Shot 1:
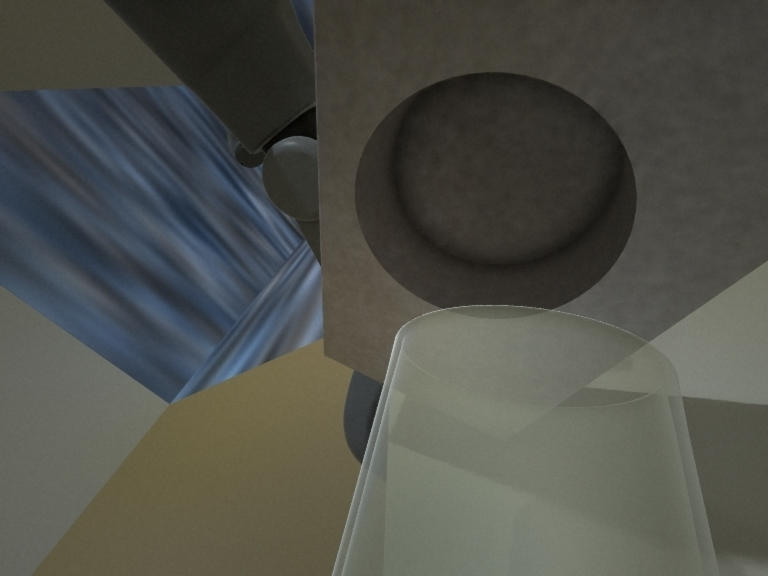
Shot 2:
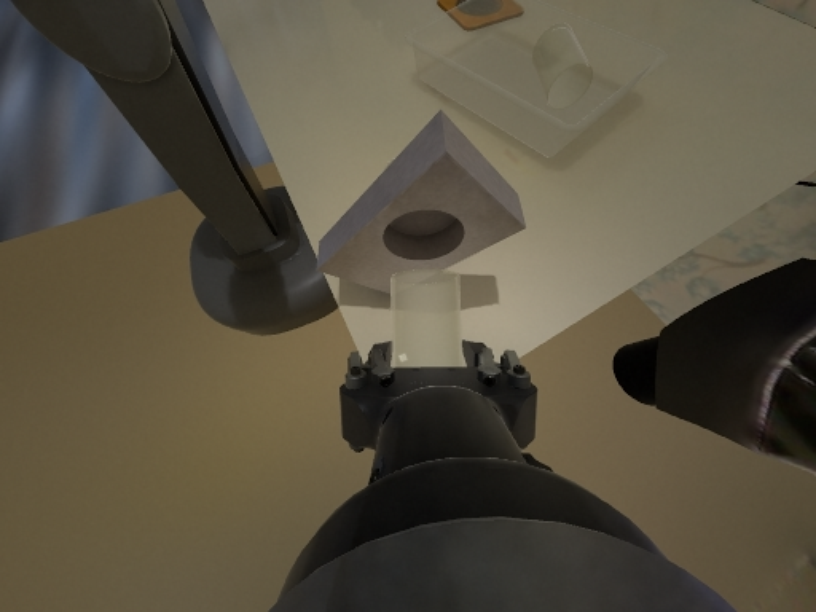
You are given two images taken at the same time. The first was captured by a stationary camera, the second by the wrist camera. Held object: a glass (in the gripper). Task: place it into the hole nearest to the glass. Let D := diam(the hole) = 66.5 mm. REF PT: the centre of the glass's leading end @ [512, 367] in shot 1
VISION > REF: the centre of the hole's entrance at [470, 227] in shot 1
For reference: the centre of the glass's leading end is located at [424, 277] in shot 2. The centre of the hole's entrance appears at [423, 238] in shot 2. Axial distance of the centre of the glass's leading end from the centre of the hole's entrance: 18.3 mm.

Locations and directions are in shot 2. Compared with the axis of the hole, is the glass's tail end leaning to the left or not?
yes

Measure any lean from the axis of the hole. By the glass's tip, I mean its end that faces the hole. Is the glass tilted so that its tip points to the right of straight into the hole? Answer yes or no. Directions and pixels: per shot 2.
yes

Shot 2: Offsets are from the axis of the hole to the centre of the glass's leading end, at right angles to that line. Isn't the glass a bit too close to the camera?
No

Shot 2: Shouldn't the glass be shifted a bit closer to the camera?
Yes

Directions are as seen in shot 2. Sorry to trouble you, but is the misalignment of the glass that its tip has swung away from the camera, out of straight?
No

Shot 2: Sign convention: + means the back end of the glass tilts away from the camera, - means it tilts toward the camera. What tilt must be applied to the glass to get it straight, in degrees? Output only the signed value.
-15
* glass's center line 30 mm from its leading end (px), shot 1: [504, 502]
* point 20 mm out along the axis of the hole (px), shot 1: [450, 276]
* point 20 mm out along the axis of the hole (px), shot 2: [424, 259]
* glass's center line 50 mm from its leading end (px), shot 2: [426, 332]
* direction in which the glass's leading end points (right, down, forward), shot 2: [-0.02, -0.99, 0.11]
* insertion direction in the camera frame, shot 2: [-0.03, -0.93, 0.36]
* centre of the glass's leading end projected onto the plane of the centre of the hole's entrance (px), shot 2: [423, 260]
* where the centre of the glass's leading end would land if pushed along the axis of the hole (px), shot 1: [520, 317]

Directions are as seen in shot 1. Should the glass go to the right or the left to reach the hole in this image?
The left

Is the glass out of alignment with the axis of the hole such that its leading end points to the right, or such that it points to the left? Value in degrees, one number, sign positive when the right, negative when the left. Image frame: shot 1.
-7

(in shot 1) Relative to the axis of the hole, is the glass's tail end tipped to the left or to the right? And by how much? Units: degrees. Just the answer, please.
right, 7°
